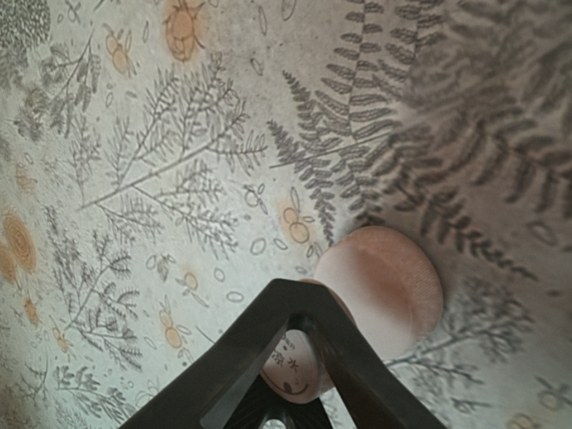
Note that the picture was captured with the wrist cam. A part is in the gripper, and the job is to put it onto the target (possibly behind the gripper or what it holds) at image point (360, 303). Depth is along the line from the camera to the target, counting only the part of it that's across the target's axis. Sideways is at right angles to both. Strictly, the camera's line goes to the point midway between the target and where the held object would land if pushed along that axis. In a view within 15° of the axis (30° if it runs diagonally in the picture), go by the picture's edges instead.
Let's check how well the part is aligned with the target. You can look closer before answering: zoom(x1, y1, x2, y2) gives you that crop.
zoom(240, 149, 520, 429)
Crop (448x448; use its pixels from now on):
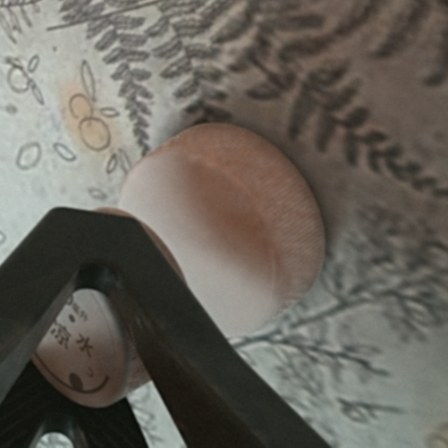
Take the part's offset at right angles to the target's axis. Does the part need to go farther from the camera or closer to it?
Farther from the camera, by 7 mm.
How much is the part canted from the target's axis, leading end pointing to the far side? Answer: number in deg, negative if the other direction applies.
-2.4
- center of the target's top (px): (192, 247)
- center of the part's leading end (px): (129, 288)
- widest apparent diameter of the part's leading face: 177 px
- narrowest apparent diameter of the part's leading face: 104 px
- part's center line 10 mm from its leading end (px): (85, 313)
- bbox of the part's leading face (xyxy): [70, 206, 195, 369]
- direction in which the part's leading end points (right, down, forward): [0.73, -0.29, 0.62]
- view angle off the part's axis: 53.4°
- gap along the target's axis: 24 mm
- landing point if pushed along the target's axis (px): (212, 232)
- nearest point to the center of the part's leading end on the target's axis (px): (109, 303)
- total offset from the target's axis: 7 mm
